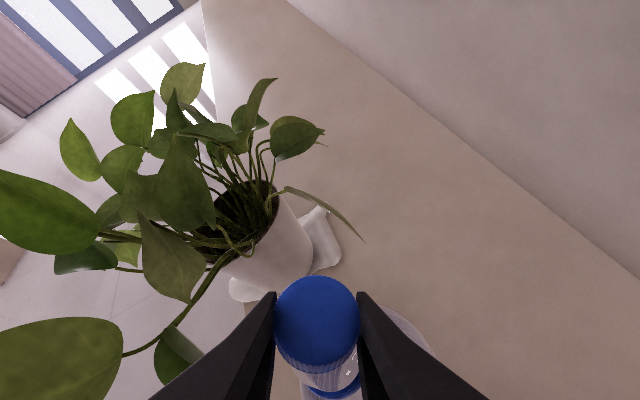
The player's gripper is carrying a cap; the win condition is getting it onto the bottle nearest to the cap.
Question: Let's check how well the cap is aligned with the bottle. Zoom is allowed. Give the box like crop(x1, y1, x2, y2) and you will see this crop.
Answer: crop(230, 210, 420, 400)
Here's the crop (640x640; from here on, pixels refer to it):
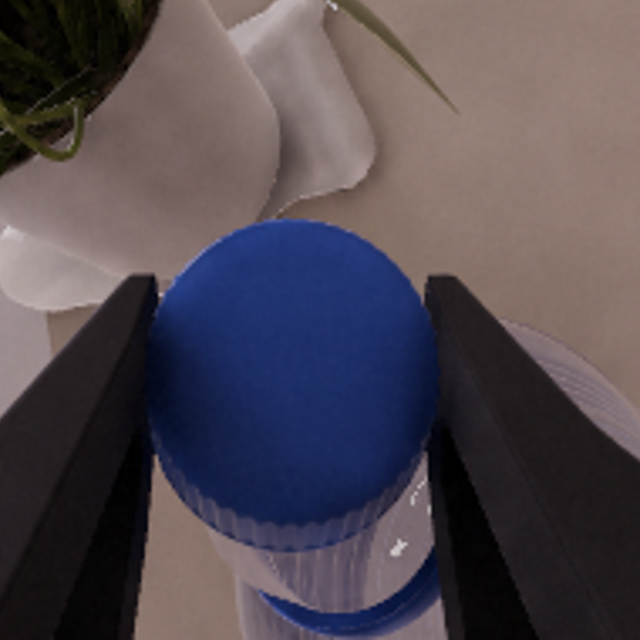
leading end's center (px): (290, 392)
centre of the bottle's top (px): (302, 460)
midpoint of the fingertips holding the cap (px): (291, 318)
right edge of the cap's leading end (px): (430, 390)
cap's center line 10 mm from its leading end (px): (292, 364)
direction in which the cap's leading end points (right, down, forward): [-0.03, 0.60, 0.80]
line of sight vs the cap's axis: 15 degrees
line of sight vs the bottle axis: 28 degrees
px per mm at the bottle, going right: 8.4
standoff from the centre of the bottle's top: 8.6 mm
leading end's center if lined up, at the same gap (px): (268, 440)
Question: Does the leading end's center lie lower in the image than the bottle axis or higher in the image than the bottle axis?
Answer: higher
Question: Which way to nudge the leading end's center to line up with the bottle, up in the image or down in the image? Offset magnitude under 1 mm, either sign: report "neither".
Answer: down
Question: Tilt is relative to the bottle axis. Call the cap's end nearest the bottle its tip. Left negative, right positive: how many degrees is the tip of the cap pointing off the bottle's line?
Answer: -26°
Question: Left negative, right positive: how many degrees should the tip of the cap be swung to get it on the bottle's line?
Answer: 26°
